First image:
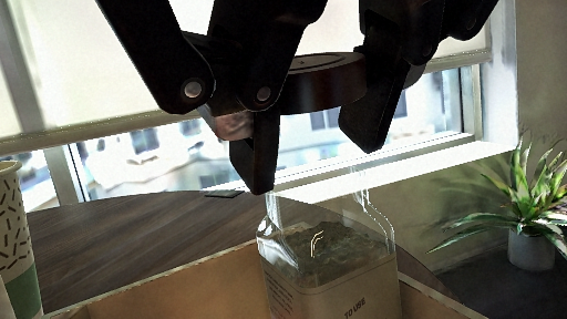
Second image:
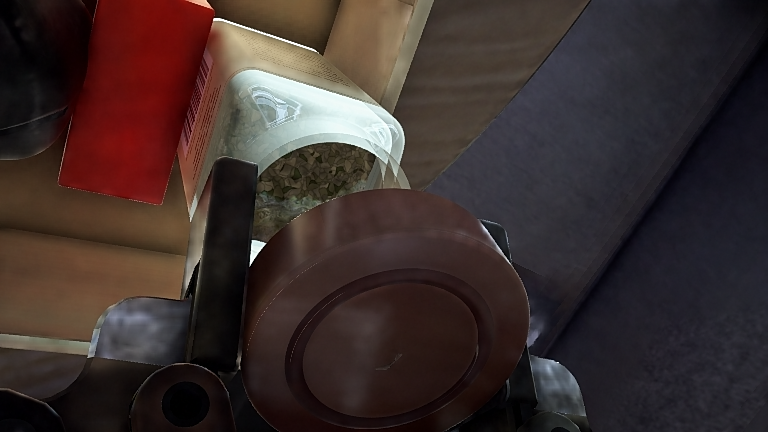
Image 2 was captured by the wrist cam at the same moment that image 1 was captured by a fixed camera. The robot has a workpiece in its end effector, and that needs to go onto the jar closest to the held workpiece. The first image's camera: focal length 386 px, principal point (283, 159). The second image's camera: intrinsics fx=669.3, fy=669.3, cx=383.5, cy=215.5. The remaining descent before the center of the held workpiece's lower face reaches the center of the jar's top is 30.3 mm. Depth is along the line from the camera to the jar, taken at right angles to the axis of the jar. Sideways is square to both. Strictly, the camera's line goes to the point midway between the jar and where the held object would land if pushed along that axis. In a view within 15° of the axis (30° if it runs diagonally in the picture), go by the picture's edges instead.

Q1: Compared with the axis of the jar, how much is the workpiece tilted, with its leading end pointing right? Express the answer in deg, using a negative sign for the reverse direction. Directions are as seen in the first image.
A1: -1
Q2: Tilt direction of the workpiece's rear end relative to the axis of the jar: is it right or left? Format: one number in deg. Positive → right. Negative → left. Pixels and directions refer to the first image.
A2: 1
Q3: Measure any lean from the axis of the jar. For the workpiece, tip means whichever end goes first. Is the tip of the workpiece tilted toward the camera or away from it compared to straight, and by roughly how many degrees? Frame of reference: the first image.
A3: Away from the camera, 8°
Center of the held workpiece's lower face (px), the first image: (304, 97)
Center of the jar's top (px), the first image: (313, 178)
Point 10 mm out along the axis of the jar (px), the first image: (309, 152)
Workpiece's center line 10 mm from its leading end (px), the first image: (300, 69)
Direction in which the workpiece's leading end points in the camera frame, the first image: [0.14, 0.92, 0.37]
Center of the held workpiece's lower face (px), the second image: (374, 303)
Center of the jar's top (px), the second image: (324, 223)
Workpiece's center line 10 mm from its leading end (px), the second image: (388, 344)
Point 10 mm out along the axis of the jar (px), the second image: (337, 245)
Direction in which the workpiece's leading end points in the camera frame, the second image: [-0.23, -0.52, 0.82]
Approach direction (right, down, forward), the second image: [-0.33, -0.41, 0.85]
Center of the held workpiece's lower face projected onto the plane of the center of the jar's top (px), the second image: (327, 225)
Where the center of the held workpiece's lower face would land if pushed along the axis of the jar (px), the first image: (315, 178)
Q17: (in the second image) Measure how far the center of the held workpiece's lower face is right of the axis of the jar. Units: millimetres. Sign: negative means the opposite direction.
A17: 0.3
